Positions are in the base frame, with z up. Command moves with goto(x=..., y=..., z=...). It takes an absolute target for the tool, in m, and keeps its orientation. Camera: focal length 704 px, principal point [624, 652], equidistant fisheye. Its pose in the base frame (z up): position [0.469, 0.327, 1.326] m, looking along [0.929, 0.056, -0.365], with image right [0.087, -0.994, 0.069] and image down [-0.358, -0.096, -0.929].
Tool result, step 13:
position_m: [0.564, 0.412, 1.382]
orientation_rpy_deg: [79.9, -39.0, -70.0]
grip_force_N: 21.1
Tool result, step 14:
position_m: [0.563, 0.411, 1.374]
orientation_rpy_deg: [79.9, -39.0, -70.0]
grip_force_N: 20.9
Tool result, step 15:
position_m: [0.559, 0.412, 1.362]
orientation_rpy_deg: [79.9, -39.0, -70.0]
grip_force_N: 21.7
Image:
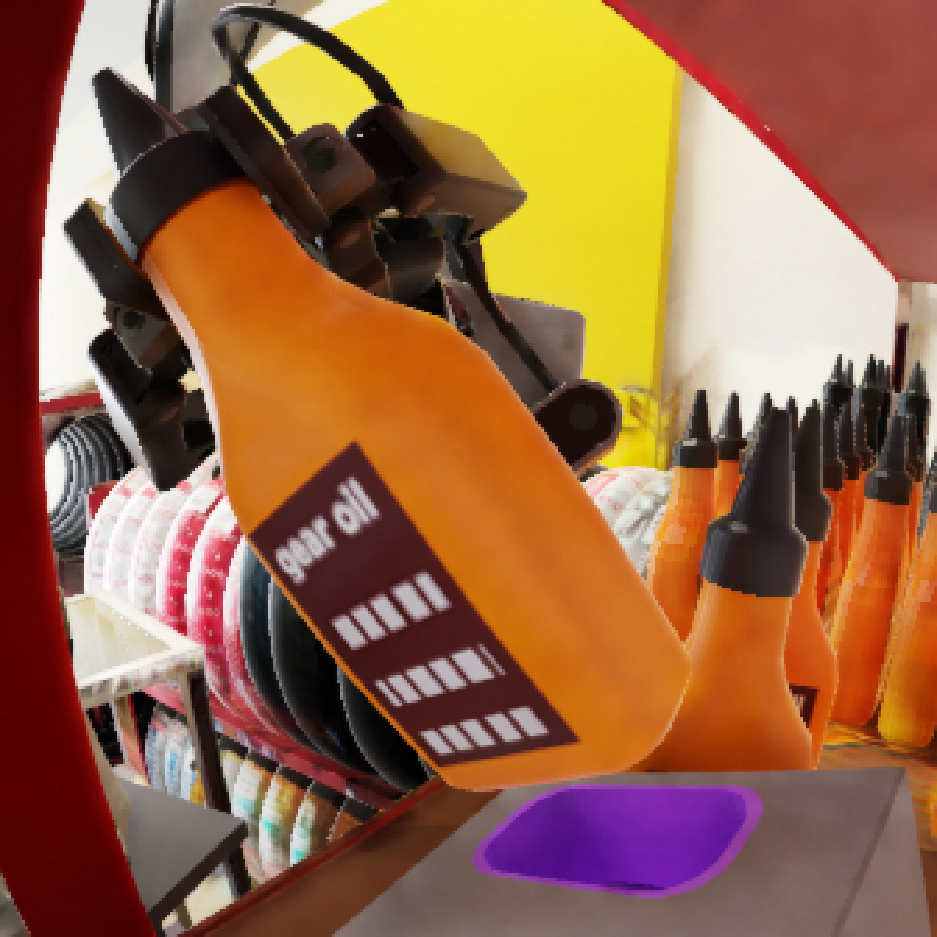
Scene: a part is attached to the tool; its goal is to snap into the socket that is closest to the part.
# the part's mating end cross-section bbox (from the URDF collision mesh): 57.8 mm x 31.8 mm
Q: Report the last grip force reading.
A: 21.7 N
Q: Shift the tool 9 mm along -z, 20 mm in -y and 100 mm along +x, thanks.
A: goto(x=0.659, y=0.392, z=1.353)
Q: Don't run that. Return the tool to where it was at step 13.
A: goto(x=0.564, y=0.412, z=1.382)
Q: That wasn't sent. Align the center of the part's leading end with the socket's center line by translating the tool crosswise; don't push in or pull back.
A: goto(x=0.559, y=0.412, z=1.362)
